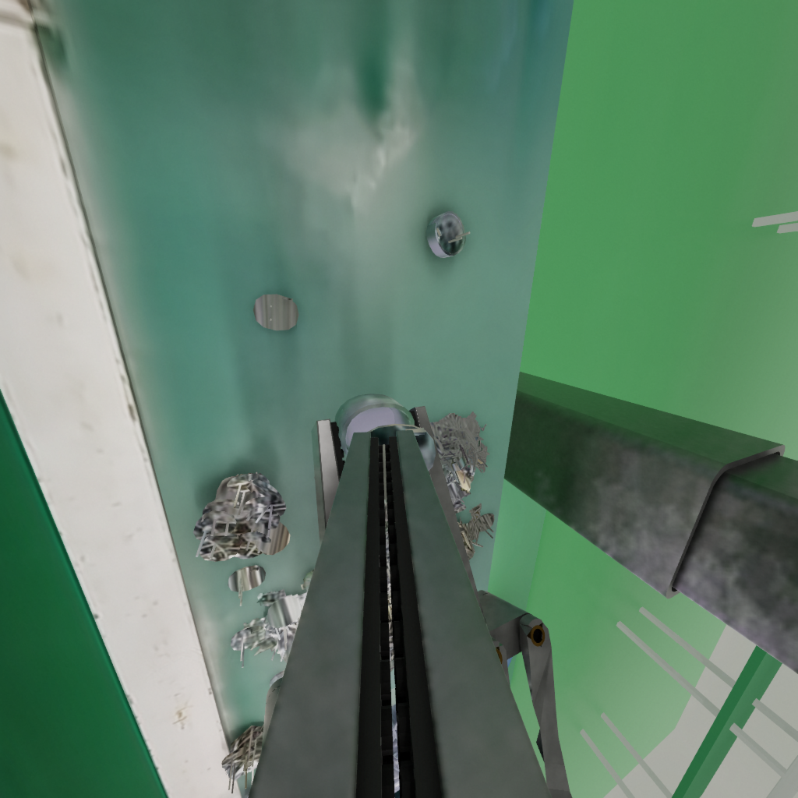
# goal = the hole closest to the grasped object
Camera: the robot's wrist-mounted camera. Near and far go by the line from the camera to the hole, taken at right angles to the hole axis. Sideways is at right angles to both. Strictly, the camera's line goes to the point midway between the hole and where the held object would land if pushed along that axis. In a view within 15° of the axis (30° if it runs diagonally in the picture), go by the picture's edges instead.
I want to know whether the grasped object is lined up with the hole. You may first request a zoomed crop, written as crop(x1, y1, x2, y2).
crop(310, 370, 470, 530)
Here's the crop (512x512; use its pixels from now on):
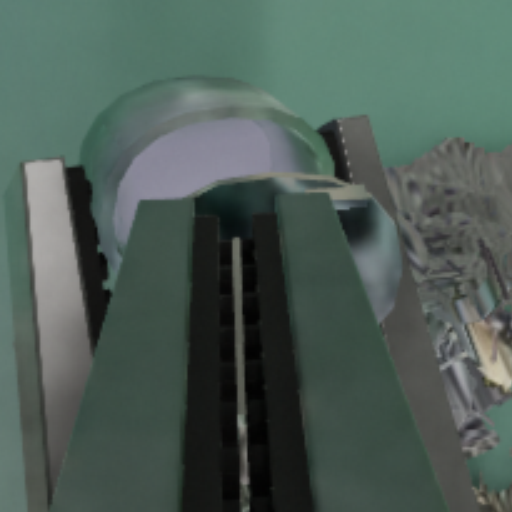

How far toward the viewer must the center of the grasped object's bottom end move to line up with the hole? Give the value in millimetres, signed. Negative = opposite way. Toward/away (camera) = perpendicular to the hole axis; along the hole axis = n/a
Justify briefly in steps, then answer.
Leading end at (275, 267), hole at (222, 207)
Gap along the axis ≈ 14.6 mm
Pushed straight in, it lands at (222, 206)
Its miss has a component of 0.9 px toward the viewer
Scale that way ≈ 7.85 px/mm
Offset = 0.9 / 7.85 = 0.1 mm
So: -0.1

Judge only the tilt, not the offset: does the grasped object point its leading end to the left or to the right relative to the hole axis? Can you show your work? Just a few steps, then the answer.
Leading end at (275, 267)
10 mm back along its center line: (282, 327)
If it were straight, that would be at (321, 318)
The difference has a component of 34.8 px to the left
At about 11.76 px/mm, that's 34.8 / 11.76 = 3.0 mm
Its rear end leans asin(3.0 / 10) = 17° that way, so its leading end points to the right
So: right

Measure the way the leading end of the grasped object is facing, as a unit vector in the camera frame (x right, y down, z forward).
[-0.07, -0.35, 0.94]

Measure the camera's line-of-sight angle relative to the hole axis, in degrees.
32

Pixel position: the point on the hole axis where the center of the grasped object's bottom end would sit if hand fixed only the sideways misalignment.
(275, 268)
